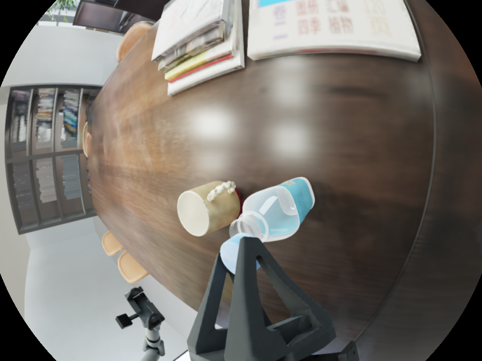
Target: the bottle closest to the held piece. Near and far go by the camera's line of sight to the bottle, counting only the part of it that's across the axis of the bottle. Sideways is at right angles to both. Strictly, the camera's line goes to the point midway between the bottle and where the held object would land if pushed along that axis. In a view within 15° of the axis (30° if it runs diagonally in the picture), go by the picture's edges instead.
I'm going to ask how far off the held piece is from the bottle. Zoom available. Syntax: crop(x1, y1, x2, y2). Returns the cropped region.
crop(220, 200, 320, 300)
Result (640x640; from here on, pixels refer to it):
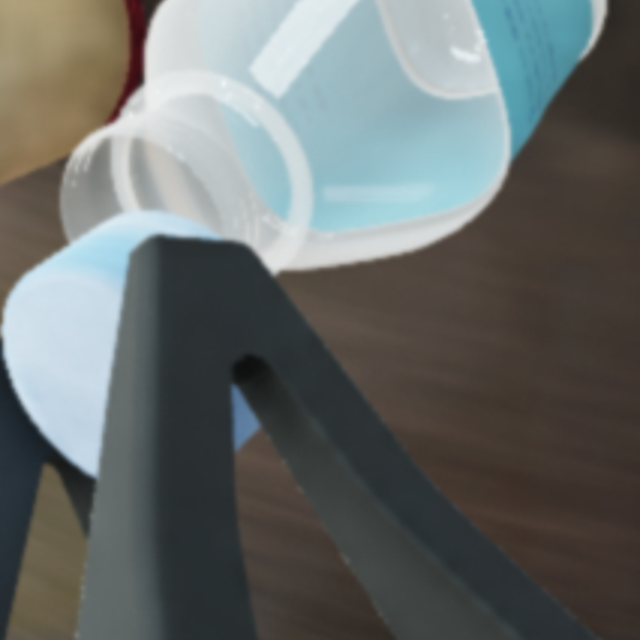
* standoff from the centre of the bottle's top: 9.2 mm
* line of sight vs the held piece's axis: 47°
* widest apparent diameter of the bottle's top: 208 px
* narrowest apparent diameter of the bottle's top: 155 px
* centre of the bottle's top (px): (142, 226)
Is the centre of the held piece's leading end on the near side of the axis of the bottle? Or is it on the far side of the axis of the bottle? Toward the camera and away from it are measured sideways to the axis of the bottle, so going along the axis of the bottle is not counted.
near side
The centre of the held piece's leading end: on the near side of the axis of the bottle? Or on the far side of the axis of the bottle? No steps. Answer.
near side
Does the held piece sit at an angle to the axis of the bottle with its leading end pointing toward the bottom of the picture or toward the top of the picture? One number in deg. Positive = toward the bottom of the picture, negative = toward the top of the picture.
0
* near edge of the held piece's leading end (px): (259, 270)
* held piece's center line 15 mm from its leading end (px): (103, 387)
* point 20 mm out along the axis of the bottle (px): (45, 290)
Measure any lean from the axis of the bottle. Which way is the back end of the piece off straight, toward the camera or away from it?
Away from the camera, by 4°.
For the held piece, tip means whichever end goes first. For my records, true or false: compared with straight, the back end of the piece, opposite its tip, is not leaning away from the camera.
False
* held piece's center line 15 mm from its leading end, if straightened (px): (108, 384)
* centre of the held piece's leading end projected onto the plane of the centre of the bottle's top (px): (220, 291)
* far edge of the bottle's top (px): (84, 272)
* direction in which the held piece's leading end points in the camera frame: [0.59, -0.18, 0.79]
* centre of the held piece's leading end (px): (181, 324)
